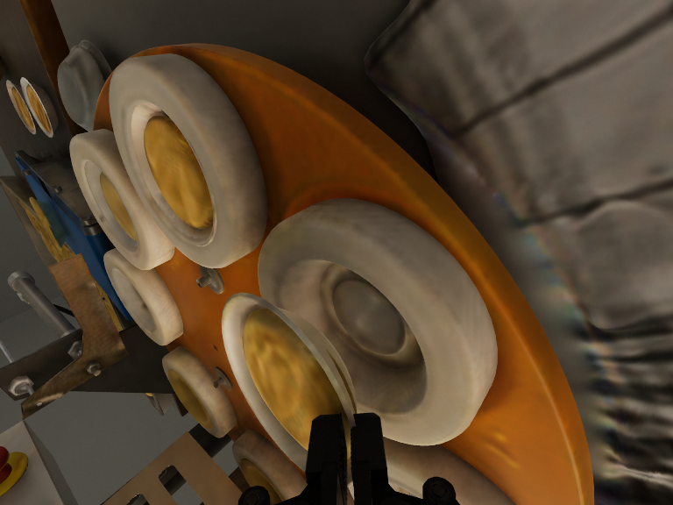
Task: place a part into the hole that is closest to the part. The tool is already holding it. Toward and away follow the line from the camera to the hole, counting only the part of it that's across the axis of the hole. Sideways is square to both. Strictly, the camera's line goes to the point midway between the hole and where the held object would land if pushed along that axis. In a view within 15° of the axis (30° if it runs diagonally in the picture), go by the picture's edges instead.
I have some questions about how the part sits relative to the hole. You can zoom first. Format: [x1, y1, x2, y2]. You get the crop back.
[200, 140, 510, 450]
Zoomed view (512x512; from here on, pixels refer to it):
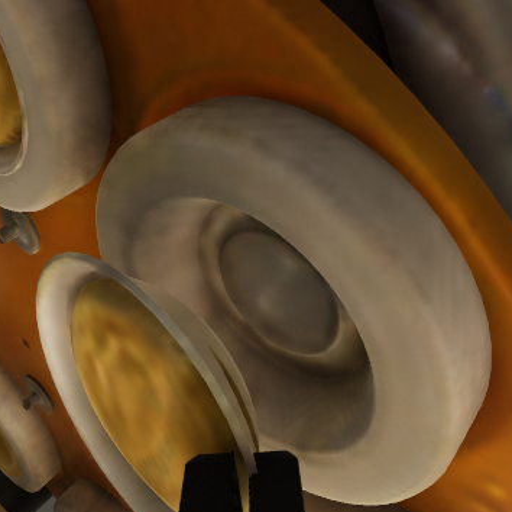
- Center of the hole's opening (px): (240, 331)
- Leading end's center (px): (181, 377)
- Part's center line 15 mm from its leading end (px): (130, 415)
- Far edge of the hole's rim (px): (191, 376)
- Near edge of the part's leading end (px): (224, 337)
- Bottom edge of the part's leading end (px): (247, 471)
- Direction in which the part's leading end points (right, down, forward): [0.69, -0.35, 0.63]
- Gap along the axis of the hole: 1.6 cm
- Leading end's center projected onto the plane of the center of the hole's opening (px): (227, 335)

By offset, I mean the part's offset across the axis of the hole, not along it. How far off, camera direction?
6 mm too far from the camera.

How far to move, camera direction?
6 mm toward the camera.

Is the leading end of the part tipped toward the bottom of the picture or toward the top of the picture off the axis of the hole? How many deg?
Down, 5°

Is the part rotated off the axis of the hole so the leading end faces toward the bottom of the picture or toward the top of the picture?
Down
